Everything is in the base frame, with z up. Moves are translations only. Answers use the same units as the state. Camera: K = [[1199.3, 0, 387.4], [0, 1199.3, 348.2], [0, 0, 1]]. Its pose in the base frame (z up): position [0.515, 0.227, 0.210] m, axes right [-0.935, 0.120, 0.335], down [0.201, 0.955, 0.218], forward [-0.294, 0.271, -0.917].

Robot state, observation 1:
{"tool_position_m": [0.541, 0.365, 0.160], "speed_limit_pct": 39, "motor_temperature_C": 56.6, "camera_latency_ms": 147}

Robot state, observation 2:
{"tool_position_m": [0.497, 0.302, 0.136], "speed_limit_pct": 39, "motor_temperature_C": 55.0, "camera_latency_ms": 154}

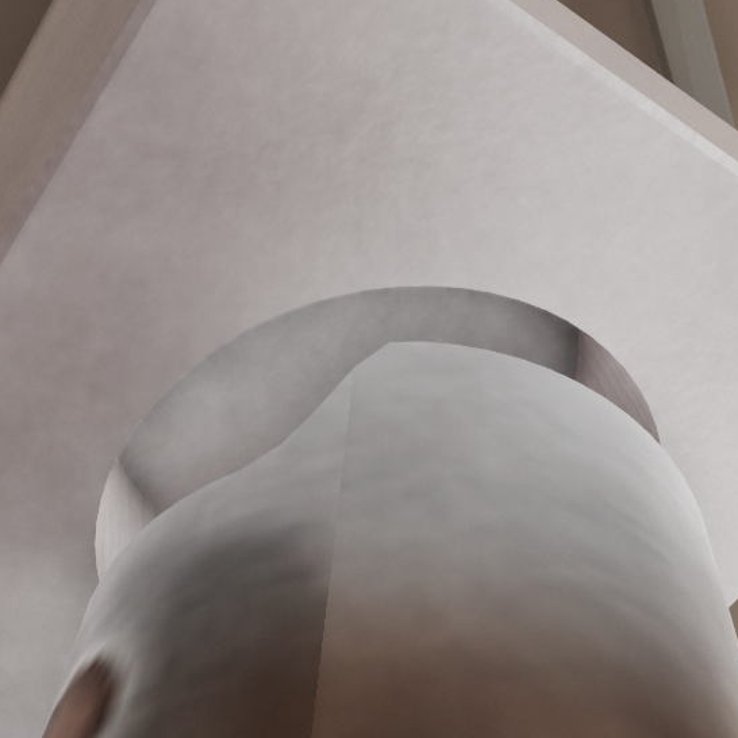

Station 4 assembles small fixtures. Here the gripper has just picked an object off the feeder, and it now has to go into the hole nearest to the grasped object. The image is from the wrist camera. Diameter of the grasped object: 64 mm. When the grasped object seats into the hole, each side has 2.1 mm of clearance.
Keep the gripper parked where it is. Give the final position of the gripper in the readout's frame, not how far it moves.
[0.497, 0.302, 0.136]

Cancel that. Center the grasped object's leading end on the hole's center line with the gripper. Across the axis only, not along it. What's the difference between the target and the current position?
[0.000, 0.003, -0.001]

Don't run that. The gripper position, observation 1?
[0.541, 0.365, 0.160]

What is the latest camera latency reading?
154 ms
